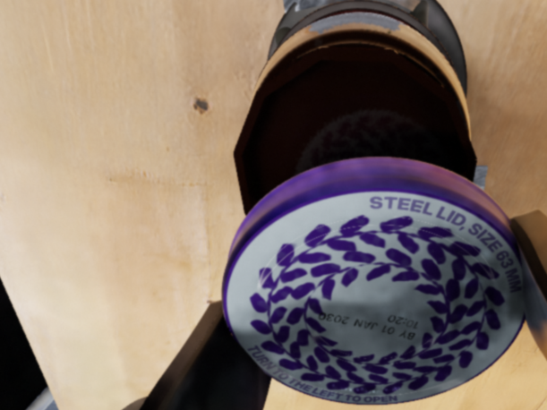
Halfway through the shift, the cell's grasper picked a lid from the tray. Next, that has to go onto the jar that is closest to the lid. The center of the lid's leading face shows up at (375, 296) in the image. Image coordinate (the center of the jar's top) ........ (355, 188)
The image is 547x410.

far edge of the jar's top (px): (353, 286)
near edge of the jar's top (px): (358, 44)
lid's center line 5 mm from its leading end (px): (376, 311)
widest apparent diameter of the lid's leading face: 294 px
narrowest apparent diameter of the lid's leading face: 223 px
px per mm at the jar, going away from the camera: 3.9
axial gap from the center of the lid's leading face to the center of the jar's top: 21 mm
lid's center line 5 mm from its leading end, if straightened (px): (375, 309)
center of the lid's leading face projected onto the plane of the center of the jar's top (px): (375, 251)
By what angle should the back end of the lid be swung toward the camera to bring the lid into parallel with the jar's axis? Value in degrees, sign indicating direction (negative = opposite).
+6
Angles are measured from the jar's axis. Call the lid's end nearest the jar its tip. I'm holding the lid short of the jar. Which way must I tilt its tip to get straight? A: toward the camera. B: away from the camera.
B
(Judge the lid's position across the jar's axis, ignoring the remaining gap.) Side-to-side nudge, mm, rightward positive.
-6 mm
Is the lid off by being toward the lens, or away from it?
Away from the lens, 18 mm.
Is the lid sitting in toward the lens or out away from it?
out
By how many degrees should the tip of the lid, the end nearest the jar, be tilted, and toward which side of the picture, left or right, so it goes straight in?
2° to the right
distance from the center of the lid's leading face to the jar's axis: 19 mm
